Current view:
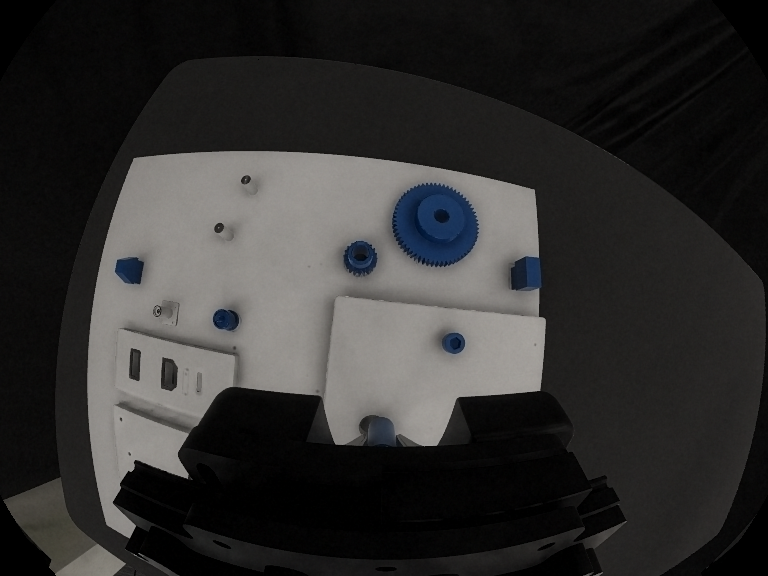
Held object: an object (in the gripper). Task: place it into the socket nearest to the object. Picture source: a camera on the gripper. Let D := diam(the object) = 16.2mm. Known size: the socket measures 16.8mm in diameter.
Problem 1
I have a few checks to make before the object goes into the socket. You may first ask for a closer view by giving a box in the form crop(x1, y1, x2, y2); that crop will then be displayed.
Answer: crop(340, 390, 440, 490)
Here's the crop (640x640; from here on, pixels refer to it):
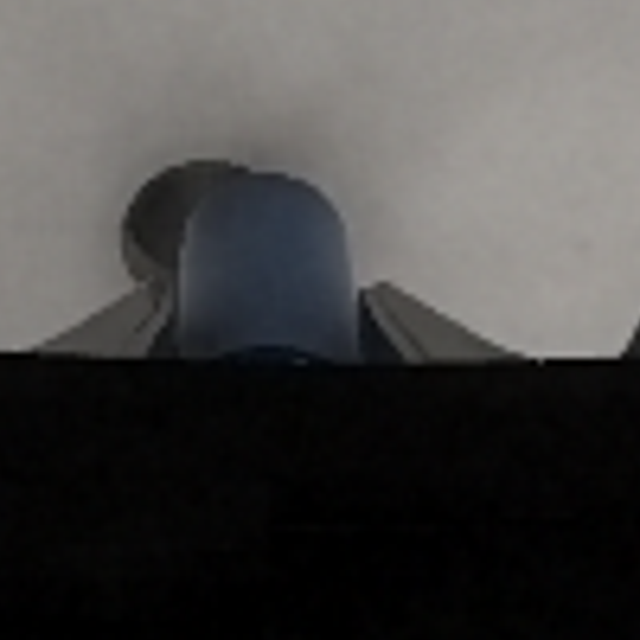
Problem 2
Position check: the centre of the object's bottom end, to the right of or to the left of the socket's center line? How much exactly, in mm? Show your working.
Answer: Leading end at x=265, y=247, socket at x=206, y=240
Gap along the axis ≈ 2.0 mm
Pushed straight in, it lands at x=264, y=241
Its miss has a component of 56.5 px to the right
Scale that way ≈ 10.09 px/mm
Offset = 56.5 / 10.09 = 5.6 mm
Answer: 5.6 mm right
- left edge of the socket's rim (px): x=122, y=254
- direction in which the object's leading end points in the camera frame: [-0.01, 0.16, 0.99]
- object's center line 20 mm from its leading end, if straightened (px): x=281, y=311
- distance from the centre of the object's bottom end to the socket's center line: 5.7 mm
